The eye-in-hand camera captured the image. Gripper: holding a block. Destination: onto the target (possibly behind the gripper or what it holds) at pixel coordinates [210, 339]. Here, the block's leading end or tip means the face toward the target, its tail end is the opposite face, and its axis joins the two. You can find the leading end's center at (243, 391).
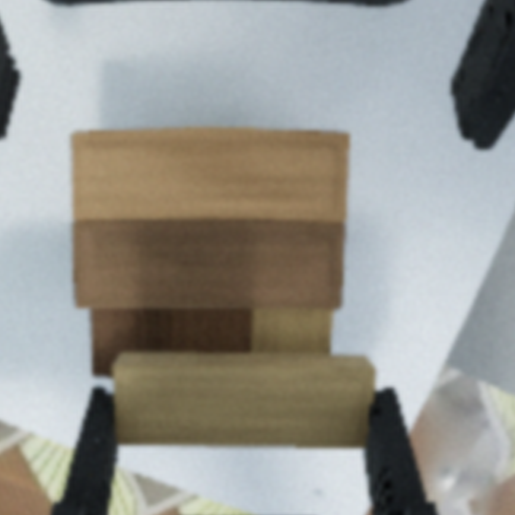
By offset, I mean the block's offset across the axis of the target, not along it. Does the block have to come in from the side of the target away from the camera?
Yes

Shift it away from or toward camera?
Toward
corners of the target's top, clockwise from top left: (168, 297), (253, 298), (250, 380), (169, 379)
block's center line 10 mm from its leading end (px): (244, 404)
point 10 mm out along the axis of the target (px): (209, 349)

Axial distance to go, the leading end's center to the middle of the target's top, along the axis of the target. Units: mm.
Hard to tell from nearly end-on: probably 0 to 6 mm. A look from the side would help.
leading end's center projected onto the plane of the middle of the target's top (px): (243, 388)
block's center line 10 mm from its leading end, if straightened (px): (244, 404)
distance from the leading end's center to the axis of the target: 16.6 mm
